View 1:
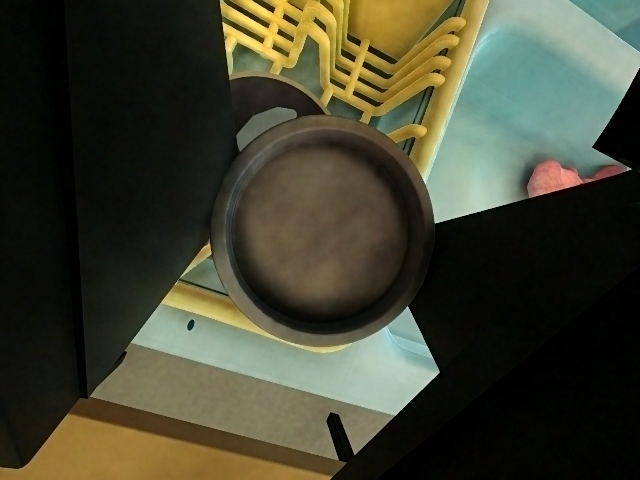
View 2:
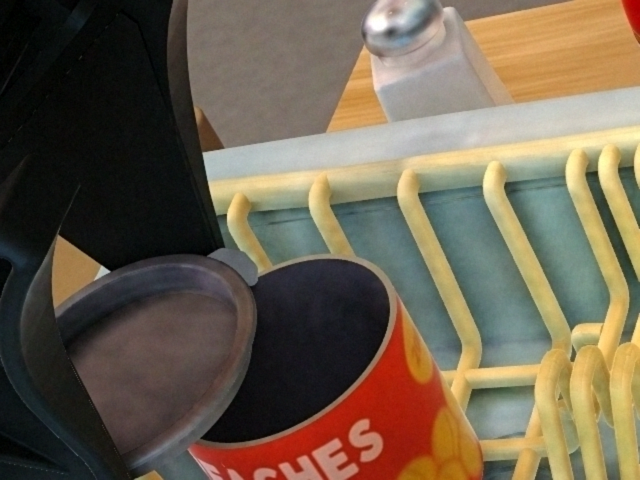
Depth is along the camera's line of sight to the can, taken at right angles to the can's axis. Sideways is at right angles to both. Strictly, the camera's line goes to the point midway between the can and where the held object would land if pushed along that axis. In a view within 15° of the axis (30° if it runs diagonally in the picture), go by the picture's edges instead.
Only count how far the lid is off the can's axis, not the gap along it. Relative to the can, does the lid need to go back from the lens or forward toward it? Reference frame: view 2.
Back from the lens, 7.7 mm.
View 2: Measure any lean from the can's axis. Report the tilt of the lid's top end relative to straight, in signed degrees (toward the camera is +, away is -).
+2°
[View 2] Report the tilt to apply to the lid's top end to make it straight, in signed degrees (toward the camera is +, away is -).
-2°
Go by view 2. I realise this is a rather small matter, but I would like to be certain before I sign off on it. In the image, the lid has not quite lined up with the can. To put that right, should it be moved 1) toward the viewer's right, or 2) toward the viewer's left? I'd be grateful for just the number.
1
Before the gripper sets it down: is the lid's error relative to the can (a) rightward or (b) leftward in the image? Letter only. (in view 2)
b
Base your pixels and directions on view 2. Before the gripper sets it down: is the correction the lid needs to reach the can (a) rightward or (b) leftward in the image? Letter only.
a
